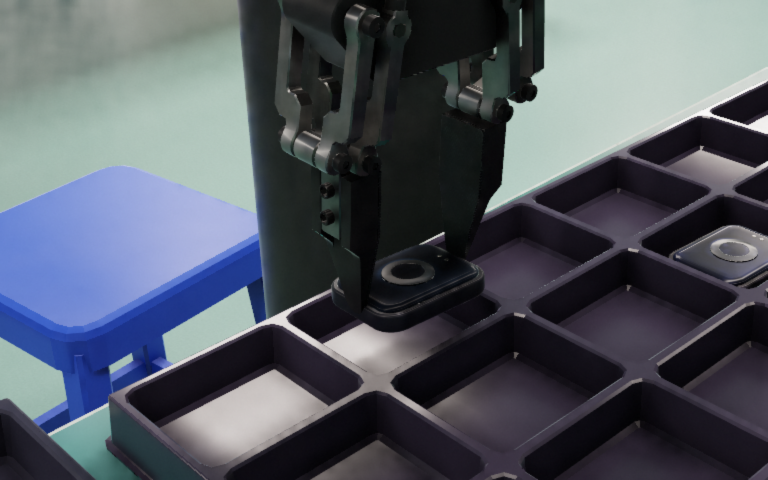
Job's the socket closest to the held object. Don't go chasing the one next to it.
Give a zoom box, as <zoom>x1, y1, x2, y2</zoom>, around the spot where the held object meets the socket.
<zoom>200, 40, 640, 480</zoom>
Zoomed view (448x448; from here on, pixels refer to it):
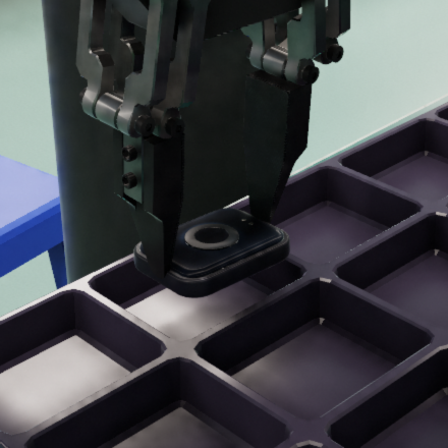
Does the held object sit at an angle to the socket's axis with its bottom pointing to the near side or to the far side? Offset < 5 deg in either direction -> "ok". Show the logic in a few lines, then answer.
If it were straight, the held object would be seen about 58° from end-on
It's seen about 61° from end-on
Its tail end leans 61 - 58 = 3° to the far side, so its bottom points to the near side
Final answer: ok
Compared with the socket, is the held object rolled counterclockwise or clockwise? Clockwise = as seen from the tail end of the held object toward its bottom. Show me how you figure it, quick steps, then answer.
Across its bottom, its midline runs from (157, 285) to (264, 238)
Matched to the socket, that would run from (160, 286) to (261, 236)
So it's rolled about 3° clockwise
Final answer: Clockwise
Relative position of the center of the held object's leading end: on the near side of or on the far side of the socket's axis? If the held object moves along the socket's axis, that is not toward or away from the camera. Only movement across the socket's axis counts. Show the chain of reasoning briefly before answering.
Bottom at (212, 260), socket at (197, 276)
Gap along the axis ≈ 15.0 mm
Pushed straight in, it lands at (213, 295)
Its miss has a component of 18.9 px to the near side
Scale that way ≈ 1.44 px/mm
Offset = 18.9 / 1.44 = 13.1 mm
Final answer: Near side
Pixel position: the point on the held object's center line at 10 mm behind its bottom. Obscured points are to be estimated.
(211, 236)
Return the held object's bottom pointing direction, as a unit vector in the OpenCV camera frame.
[0.04, 0.89, 0.44]
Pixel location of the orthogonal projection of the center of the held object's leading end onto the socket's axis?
(196, 242)
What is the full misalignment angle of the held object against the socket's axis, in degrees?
3
